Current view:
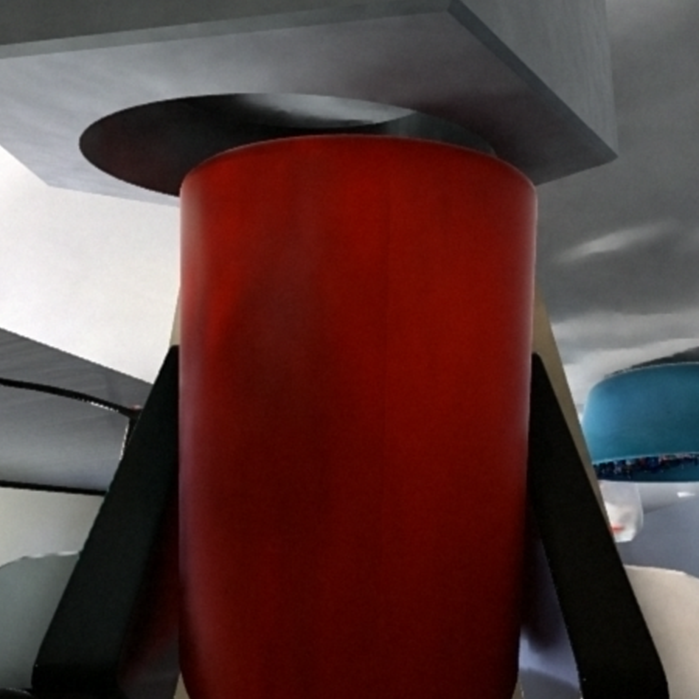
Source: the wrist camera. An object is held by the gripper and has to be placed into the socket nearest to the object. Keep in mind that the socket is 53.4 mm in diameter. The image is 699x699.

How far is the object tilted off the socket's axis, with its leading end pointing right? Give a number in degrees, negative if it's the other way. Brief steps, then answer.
Leading end at (357, 198)
50 mm back along its center line: (348, 604)
If it were straight, that would be at (355, 588)
The difference has a component of 7.8 px left
At about 8.19 px/mm, that's 7.8 / 8.19 = 1.0 mm
Its back end leans asin(1.0 / 50) = 1° that way, so its leading end points right
=> 1
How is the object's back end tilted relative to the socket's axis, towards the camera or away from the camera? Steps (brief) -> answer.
If it were straight, the object would be seen about 78° from end-on
It's seen about 74° from end-on
Its back end leans 78 - 74 = 4° towards the camera, so its leading end points away from the camera
=> Towards
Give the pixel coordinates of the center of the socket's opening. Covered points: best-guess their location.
(297, 175)
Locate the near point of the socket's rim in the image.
(278, 93)
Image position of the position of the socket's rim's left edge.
(102, 171)
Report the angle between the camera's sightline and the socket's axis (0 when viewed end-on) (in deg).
75 degrees
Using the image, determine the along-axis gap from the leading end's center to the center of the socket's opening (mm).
2.8 mm
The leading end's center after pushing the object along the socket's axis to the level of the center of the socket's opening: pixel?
(357, 179)
